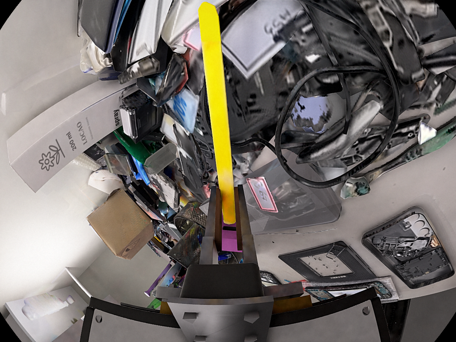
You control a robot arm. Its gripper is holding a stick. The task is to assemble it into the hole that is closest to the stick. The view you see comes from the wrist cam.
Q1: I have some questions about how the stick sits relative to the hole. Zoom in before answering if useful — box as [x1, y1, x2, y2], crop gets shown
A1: [170, 180, 270, 280]
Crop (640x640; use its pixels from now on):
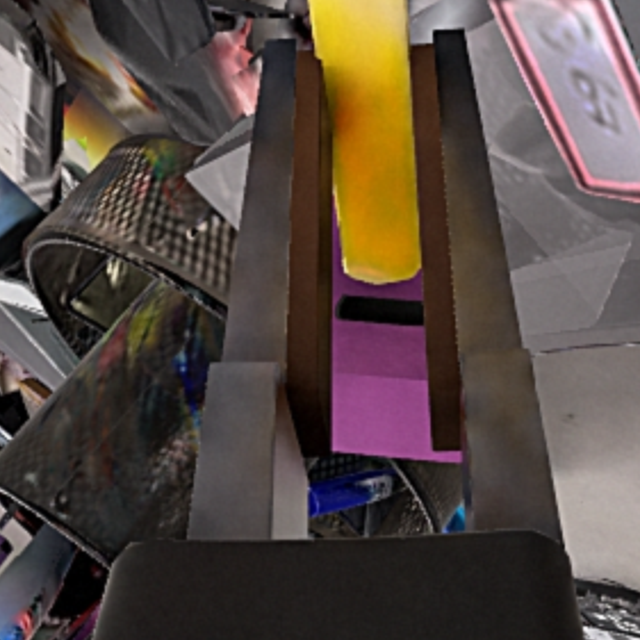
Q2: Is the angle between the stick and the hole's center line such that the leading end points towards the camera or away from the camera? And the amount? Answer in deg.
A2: Towards, 1°
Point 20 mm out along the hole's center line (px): (376, 239)
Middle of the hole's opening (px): (386, 311)
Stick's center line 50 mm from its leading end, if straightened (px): (353, 46)
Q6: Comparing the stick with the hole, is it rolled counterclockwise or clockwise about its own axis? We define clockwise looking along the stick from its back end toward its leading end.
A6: Counterclockwise
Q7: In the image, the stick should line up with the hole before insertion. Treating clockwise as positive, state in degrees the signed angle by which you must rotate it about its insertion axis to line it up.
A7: +8°
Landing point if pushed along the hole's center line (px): (391, 323)
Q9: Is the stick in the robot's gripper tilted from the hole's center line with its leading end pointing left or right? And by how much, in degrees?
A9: Left, 1°
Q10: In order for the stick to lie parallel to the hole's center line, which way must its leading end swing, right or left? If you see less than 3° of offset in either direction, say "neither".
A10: neither
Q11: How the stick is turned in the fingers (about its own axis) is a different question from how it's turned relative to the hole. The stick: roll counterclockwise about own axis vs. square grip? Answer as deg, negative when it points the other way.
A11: -2
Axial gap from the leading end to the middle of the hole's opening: 0.012 m
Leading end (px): (385, 282)
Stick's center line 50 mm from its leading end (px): (358, 41)
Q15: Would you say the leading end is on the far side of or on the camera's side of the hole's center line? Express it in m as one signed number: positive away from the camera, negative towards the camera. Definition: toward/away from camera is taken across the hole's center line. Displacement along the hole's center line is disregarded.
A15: -0.002
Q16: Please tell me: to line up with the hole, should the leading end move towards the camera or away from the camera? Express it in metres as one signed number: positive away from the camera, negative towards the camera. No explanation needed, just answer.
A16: 0.002
